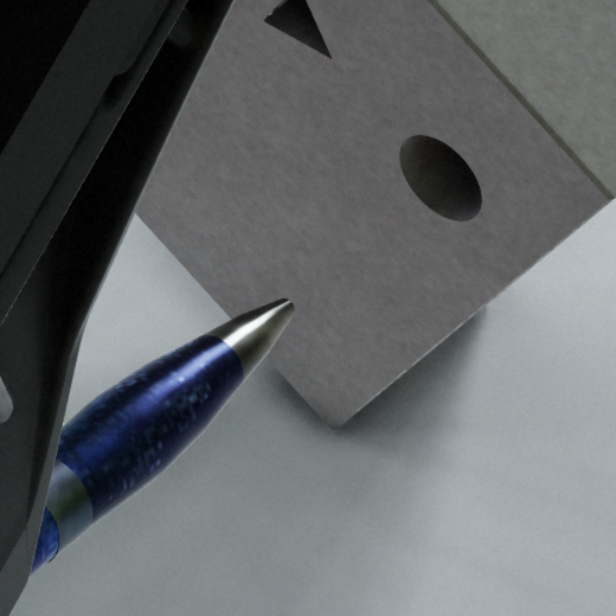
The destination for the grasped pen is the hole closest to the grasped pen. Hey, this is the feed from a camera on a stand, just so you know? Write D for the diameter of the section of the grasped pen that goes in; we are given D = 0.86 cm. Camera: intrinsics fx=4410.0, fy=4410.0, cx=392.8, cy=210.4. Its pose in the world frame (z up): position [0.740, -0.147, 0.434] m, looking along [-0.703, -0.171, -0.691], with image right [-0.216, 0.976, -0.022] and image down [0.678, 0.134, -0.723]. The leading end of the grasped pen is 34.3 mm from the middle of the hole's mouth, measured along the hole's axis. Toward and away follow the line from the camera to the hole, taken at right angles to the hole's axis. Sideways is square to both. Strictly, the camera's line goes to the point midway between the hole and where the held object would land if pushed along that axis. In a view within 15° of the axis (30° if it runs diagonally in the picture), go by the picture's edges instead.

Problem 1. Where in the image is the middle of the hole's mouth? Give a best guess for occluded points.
(440, 178)

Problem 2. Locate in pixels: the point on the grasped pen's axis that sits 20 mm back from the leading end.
(187, 387)

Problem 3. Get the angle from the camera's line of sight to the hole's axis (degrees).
55

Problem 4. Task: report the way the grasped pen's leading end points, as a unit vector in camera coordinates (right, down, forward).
[0.56, -0.45, 0.70]

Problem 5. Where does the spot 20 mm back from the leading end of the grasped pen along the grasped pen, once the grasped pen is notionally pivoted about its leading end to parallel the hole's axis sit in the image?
(178, 405)

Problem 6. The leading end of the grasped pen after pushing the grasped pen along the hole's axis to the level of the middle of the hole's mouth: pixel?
(461, 148)

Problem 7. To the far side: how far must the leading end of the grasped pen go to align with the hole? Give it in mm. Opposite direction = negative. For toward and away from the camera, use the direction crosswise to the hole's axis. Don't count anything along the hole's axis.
7.7

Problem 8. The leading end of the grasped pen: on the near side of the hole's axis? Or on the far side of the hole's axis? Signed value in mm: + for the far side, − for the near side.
-7.7

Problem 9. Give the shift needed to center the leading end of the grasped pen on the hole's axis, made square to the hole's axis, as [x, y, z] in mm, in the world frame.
[-1.4, -3.1, -7.0]

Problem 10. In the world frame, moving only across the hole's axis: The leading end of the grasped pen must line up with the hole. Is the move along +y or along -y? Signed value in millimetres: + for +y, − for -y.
-3.1

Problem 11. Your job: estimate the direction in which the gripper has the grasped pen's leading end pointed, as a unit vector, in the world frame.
[-0.92, 0.36, -0.17]

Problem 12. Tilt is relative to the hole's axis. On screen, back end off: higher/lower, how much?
Higher, 2°

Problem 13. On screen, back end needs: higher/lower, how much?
Lower, 2°

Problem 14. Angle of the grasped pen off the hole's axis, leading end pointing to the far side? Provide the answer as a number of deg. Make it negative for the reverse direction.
10

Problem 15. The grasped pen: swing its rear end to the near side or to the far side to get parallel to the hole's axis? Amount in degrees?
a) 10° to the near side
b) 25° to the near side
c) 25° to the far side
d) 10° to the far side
d

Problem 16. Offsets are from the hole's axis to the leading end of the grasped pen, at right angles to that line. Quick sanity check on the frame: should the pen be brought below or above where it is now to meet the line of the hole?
Below

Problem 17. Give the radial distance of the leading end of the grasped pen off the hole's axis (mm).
7.8
